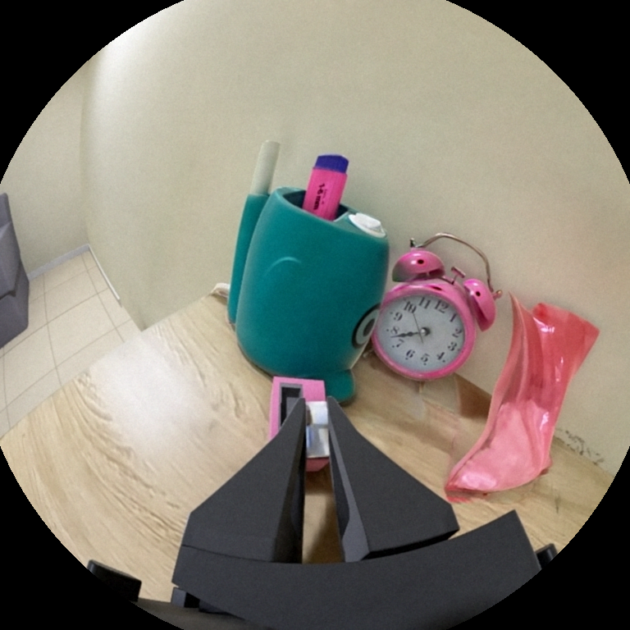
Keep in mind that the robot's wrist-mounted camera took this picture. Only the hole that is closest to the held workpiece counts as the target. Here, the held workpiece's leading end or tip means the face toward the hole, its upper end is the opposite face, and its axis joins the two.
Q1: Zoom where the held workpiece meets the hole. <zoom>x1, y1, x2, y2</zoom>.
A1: <zoom>210, 340, 410, 540</zoom>
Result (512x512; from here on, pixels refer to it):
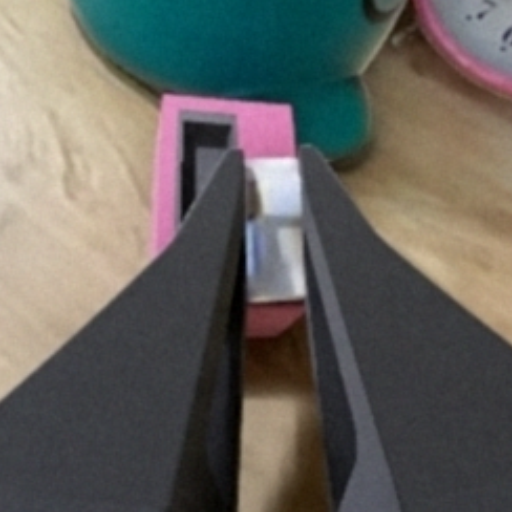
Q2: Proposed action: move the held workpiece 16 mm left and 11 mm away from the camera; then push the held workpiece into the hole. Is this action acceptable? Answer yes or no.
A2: No. Swing the held workpiece's upper end 12 deg away from the camera, pivoting on its leading end. Twist it 2 deg clockwise, as seen from its upper end. Then make that move, and push it straight in.
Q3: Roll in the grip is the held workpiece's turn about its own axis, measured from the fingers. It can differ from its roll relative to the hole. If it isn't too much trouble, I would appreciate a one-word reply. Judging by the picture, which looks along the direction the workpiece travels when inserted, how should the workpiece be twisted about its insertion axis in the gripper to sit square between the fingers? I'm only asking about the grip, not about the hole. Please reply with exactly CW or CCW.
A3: CW
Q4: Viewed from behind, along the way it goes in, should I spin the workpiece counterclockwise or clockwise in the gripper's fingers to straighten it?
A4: clockwise
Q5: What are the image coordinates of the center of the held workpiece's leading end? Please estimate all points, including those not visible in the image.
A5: (269, 234)
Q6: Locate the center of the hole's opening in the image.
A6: (207, 175)
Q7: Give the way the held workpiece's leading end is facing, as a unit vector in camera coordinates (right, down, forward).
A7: [-0.14, 0.63, 0.76]
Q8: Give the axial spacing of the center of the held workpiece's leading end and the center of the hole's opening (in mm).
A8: 9
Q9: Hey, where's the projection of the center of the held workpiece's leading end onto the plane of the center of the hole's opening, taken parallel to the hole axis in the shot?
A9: (260, 249)
